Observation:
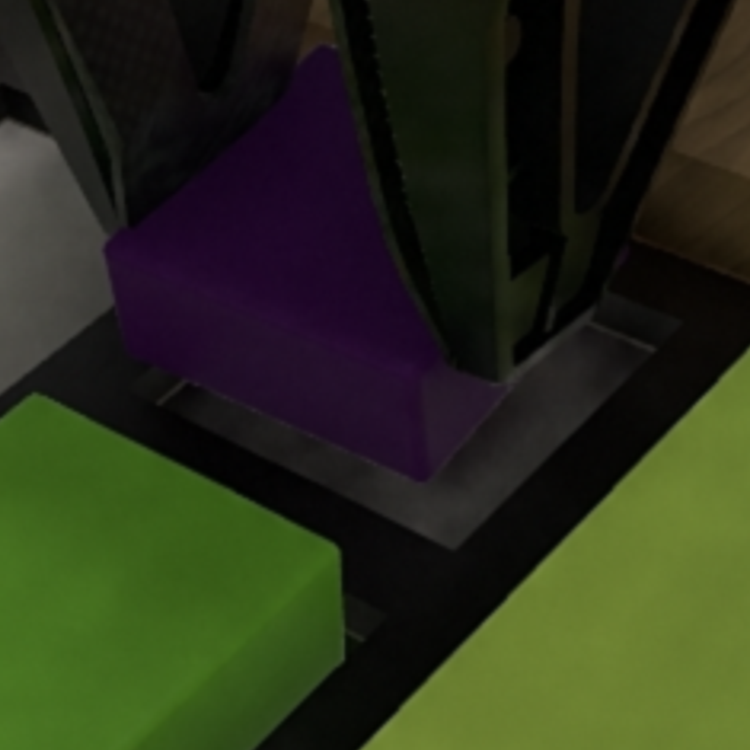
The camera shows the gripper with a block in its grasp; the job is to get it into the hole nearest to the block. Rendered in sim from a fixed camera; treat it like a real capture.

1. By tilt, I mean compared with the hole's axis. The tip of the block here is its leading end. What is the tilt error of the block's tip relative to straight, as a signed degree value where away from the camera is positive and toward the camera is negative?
+4.2°
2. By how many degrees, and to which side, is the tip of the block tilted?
3.9° to the right
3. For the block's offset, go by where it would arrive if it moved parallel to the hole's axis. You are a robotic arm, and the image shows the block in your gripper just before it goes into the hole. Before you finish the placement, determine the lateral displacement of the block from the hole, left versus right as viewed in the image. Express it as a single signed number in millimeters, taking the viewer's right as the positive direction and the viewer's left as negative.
-2.0 mm
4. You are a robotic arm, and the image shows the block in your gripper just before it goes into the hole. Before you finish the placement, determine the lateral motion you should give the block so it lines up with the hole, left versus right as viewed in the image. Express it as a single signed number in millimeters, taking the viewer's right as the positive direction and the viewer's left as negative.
+2.0 mm
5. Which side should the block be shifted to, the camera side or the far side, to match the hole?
The camera side, 2.1 mm.
